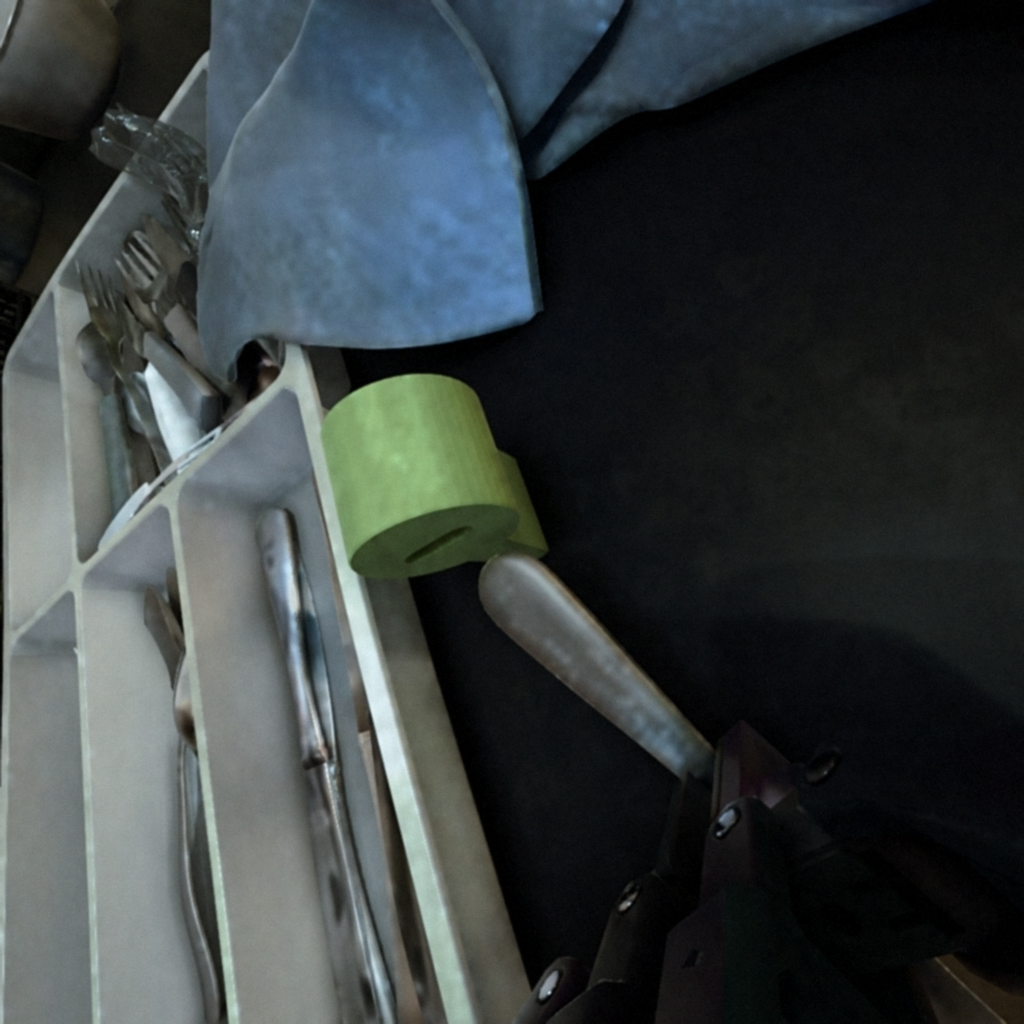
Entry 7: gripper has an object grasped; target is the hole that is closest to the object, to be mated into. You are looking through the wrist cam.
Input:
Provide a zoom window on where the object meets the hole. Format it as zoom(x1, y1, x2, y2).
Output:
zoom(390, 430, 830, 870)
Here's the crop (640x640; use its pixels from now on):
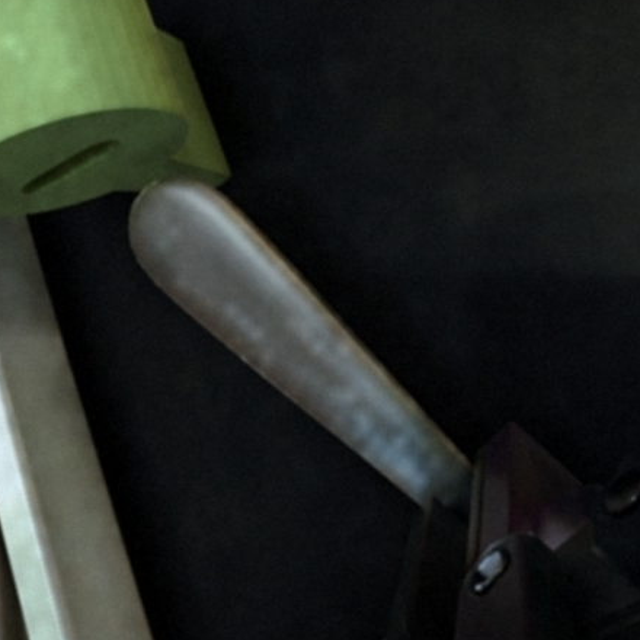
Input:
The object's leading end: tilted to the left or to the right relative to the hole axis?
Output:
left
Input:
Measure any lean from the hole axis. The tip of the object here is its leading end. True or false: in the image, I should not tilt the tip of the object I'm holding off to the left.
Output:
True
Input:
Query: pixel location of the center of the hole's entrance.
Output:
(69, 167)
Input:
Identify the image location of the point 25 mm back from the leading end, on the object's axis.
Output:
(242, 291)
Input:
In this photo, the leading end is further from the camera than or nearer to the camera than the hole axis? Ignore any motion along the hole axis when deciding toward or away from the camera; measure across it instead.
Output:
further
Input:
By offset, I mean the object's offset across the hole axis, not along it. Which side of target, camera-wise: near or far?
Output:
Far.
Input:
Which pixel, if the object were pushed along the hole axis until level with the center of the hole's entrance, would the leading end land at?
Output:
(127, 152)
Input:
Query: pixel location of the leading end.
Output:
(140, 193)
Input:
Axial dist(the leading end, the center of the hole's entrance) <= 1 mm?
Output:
no
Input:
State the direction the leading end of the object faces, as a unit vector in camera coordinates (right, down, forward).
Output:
[-0.71, -0.65, 0.27]
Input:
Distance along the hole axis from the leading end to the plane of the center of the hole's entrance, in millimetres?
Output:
8.2 mm
